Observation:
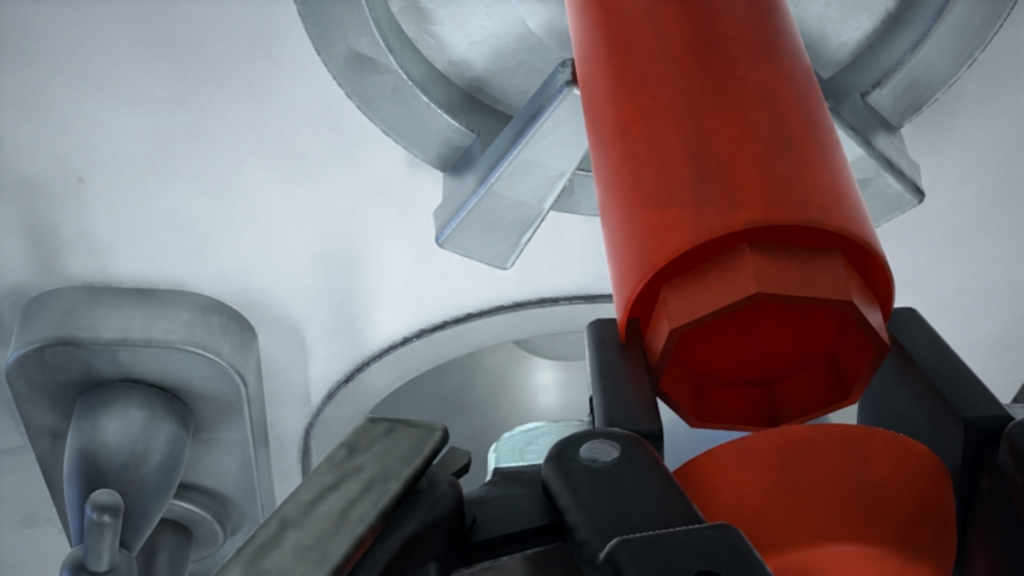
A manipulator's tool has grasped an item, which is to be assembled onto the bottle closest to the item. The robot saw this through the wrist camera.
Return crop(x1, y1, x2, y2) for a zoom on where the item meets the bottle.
crop(530, 86, 1020, 576)
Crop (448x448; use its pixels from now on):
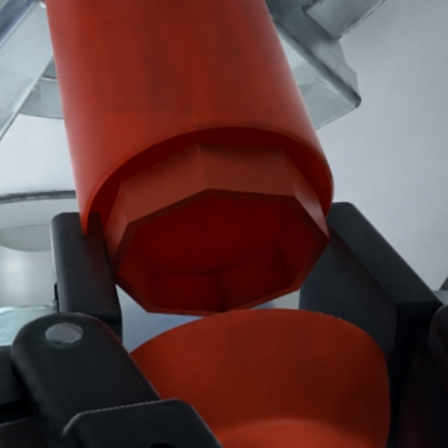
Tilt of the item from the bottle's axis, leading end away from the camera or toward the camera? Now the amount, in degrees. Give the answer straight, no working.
away, 1°
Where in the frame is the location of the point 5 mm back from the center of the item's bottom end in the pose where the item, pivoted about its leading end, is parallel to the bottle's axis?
[248, 422]
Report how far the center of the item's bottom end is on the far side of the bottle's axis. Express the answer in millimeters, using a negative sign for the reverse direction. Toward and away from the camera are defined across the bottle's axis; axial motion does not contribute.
+5.2
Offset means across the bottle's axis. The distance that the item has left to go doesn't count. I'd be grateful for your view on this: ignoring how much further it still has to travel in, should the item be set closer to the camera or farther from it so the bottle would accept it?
closer
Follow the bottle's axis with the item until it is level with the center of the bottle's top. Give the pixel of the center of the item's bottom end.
[220, 280]
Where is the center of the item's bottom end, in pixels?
[241, 386]
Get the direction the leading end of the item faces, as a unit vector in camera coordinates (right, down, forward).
[-0.01, -0.75, 0.66]
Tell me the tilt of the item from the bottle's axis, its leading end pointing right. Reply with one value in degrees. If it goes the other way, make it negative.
0
